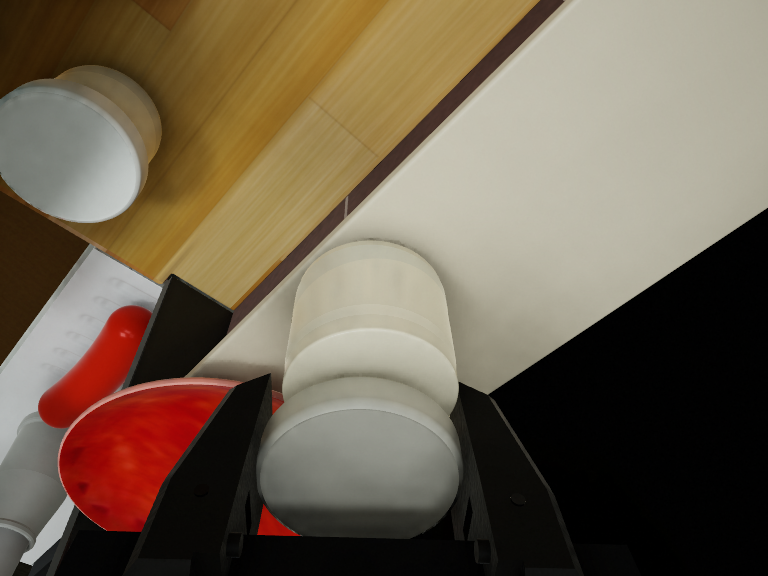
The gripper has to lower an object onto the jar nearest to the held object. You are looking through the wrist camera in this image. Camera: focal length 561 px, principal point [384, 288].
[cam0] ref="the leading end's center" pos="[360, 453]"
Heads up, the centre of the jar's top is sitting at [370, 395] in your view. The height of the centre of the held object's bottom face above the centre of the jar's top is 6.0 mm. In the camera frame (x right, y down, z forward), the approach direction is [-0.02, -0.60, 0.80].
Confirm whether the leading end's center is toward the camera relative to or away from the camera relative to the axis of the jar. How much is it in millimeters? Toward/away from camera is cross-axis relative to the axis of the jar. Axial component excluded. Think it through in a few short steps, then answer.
Leading end at [360, 453], jar at [370, 395]
Gap along the axis ≈ 6.0 mm
Pushed straight on, it lands at [361, 432]
Its miss has a component of 36.6 px away from the camera
Scale that way ≈ 2.89 px/mm
Offset = 36.6 / 2.89 = 12.7 mm
=> Away, 12.7 mm

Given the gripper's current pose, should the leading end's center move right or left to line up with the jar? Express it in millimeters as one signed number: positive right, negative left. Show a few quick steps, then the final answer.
Leading end at [360, 453], jar at [370, 395]
Gap along the axis ≈ 6.0 mm
Pushed straight on, it lands at [361, 432]
Its miss has a component of 9.4 px left
Scale that way ≈ 4.37 px/mm
Offset = 9.4 / 4.37 = 2.2 mm
=> 2.2

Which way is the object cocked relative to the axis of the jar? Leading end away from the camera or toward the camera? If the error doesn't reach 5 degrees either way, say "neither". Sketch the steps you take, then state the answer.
If it were straight, the object would be seen about 54° from end-on
It's seen about 46° from end-on
Its back end leans 54 - 46 = 8° toward the camera, so its leading end points away from the camera
=> Away
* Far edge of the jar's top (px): [369, 451]
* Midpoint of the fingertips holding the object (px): [361, 416]
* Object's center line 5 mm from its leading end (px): [360, 470]
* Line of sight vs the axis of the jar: 48 degrees
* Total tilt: 8 degrees
